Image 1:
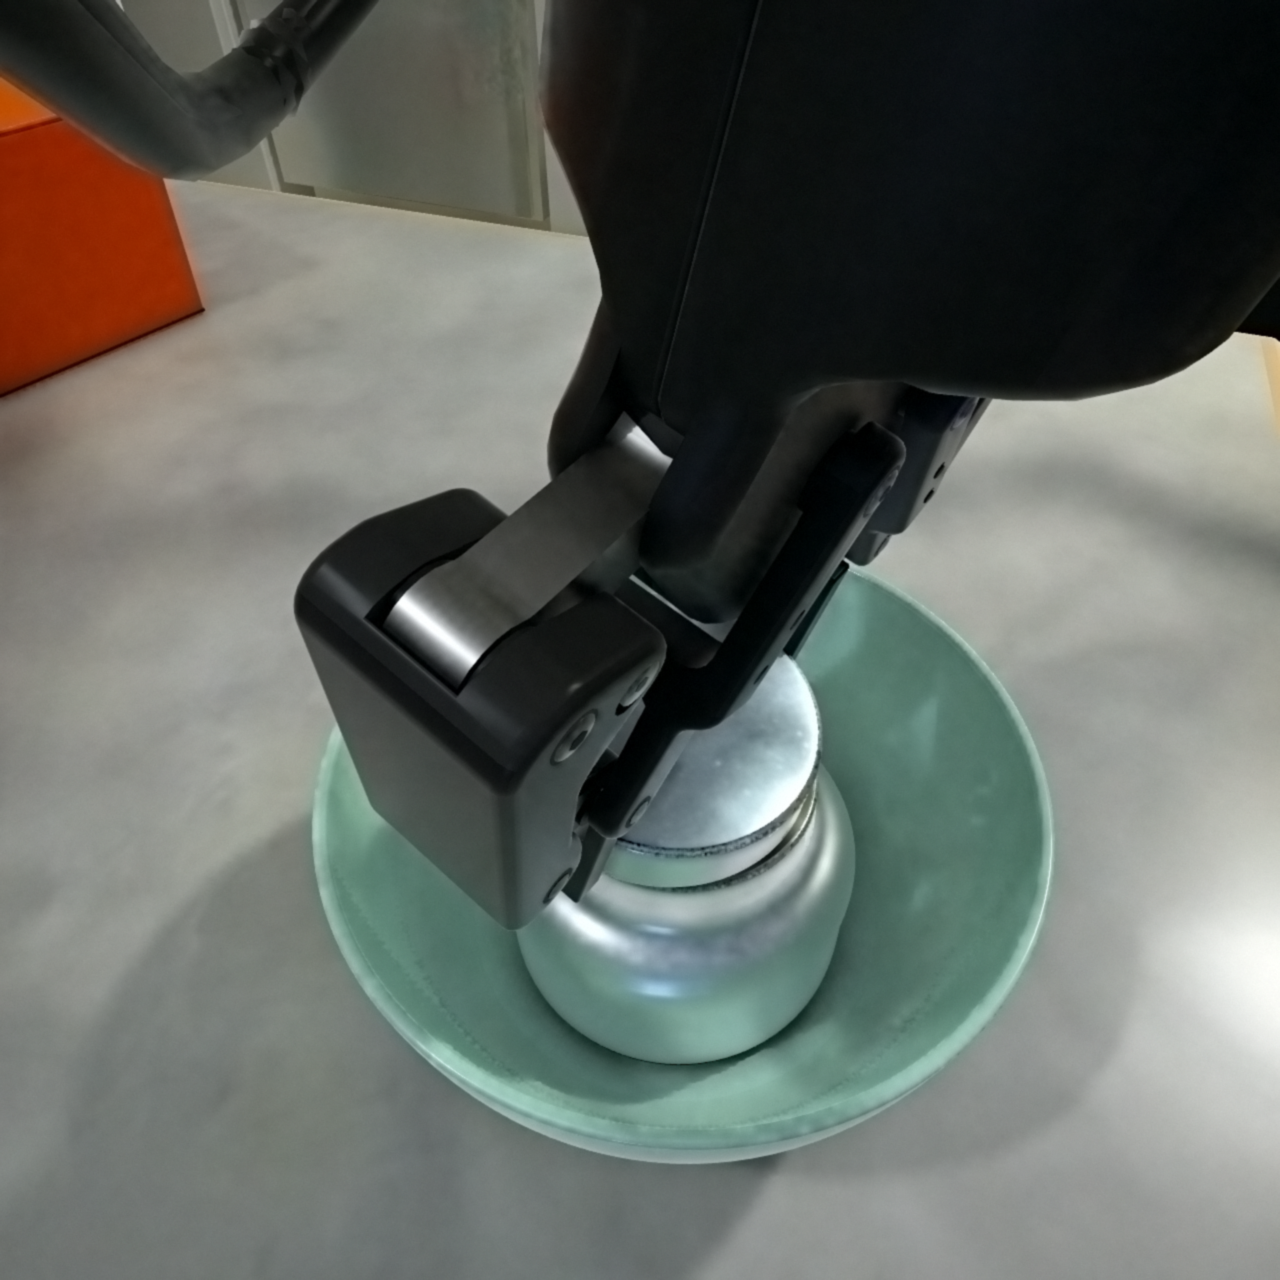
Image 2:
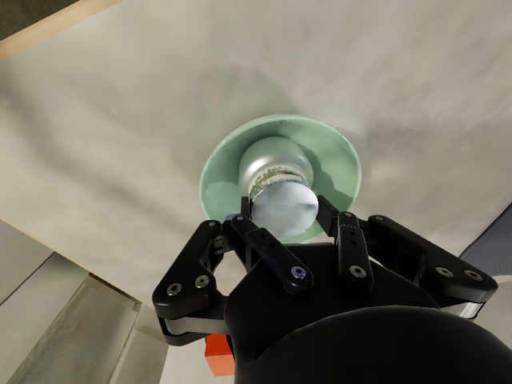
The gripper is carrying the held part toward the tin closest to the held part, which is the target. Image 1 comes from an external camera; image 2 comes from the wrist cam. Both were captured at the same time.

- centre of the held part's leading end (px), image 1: (659, 745)
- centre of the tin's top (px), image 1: (680, 767)
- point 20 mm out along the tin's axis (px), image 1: (683, 707)
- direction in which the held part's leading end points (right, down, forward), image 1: [-0.12, 0.62, 0.77]
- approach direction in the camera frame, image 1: [0.01, 0.69, 0.72]
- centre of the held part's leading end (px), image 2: (282, 204)
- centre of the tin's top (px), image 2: (280, 197)
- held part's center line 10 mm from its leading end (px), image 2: (284, 210)
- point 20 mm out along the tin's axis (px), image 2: (284, 211)
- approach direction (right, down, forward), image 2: [-0.06, -0.58, 0.81]
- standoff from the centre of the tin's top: 0.6 cm
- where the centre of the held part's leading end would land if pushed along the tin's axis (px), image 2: (281, 201)
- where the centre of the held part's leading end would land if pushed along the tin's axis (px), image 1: (659, 761)

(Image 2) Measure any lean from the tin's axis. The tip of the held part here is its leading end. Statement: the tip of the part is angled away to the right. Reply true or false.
false

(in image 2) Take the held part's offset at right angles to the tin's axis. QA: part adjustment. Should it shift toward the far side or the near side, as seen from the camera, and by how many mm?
Near side, 5 mm

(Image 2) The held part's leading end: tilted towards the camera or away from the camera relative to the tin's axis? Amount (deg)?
8° away
